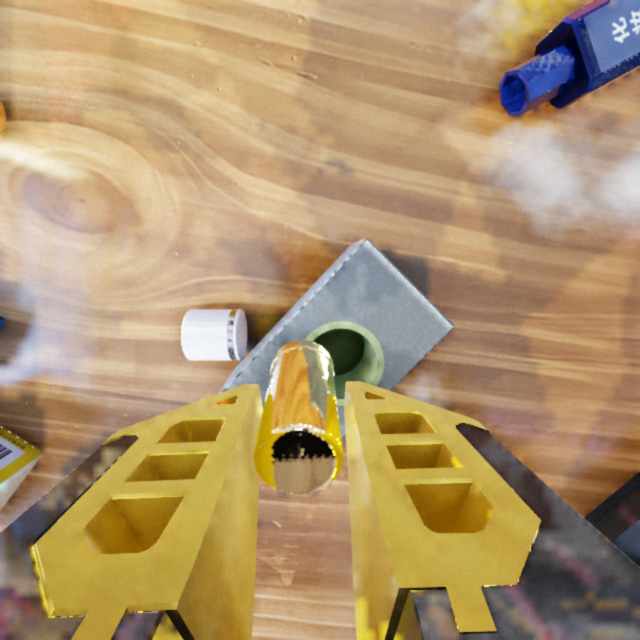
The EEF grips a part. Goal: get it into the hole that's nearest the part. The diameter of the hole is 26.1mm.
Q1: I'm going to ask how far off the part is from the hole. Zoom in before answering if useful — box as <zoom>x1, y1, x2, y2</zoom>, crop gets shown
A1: <zoom>180, 280, 420, 520</zoom>
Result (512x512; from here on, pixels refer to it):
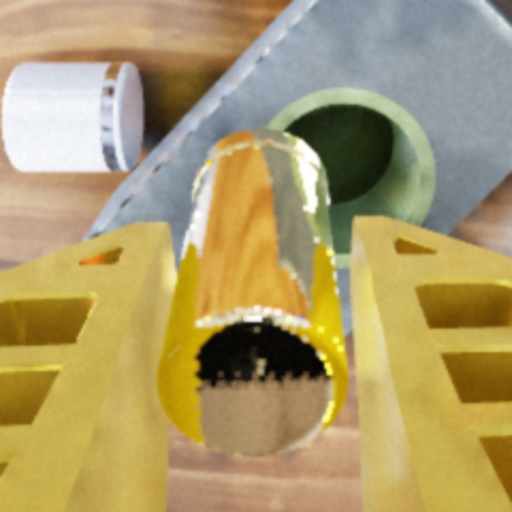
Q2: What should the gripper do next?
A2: Swing the part's rear end 3 degrees right and 13 degrees toward the camera, pivoting on its leading end. Move the part 13.3 mm right and 2.5 mm away from the camera. Then guide it straight in.
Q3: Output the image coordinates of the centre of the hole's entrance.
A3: (342, 180)
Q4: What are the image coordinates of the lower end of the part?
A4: (261, 187)
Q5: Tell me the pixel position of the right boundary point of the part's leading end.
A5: (327, 178)
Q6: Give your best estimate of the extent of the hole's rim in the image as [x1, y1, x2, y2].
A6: [264, 103, 420, 254]
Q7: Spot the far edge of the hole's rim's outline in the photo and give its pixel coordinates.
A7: (354, 253)
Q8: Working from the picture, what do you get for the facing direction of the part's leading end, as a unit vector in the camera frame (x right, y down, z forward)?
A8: [-0.03, -0.39, 0.92]
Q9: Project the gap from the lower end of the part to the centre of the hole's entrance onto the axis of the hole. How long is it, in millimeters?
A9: 4.3 mm
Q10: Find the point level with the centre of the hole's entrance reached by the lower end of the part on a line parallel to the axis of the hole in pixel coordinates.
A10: (261, 179)
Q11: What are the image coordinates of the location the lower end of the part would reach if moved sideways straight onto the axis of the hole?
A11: (345, 188)
